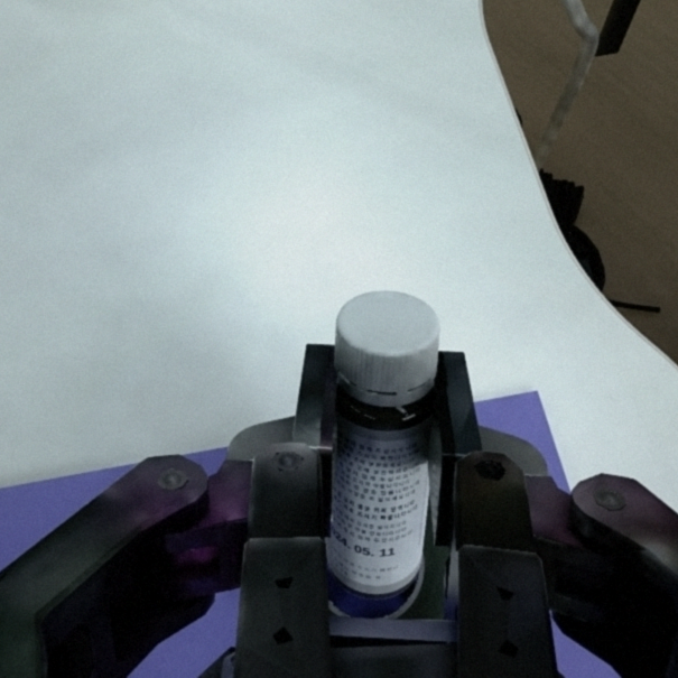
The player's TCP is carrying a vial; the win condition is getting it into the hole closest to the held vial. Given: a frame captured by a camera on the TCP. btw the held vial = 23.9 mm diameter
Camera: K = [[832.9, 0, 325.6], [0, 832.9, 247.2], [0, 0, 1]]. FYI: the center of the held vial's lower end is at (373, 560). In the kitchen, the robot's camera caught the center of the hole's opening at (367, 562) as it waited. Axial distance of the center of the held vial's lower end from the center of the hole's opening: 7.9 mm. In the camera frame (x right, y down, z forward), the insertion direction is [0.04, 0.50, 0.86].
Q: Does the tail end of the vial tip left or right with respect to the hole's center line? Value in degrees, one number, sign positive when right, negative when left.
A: 3

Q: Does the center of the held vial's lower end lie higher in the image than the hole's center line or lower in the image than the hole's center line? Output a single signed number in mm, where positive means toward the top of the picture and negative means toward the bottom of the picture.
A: -0.8

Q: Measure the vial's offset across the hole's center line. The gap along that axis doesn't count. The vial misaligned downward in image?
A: Yes

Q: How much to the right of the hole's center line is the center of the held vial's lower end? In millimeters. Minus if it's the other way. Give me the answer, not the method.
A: 1.5

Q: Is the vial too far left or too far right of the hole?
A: right

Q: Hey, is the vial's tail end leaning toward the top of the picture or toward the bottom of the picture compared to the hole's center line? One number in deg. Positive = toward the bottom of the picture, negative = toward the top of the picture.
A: -26

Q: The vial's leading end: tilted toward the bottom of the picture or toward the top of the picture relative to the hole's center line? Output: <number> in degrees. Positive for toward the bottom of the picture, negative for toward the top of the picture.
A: 26

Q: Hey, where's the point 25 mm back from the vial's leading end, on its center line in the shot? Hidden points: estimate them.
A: (377, 495)

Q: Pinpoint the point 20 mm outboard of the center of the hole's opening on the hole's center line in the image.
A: (367, 548)

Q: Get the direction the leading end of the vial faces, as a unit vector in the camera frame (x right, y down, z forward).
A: [-0.01, 0.83, 0.56]

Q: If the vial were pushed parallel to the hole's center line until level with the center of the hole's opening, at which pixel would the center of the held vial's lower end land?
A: (373, 565)

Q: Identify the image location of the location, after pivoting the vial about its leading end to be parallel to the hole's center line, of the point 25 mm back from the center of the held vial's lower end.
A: (374, 541)

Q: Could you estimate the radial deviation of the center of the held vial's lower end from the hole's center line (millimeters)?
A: 1.7
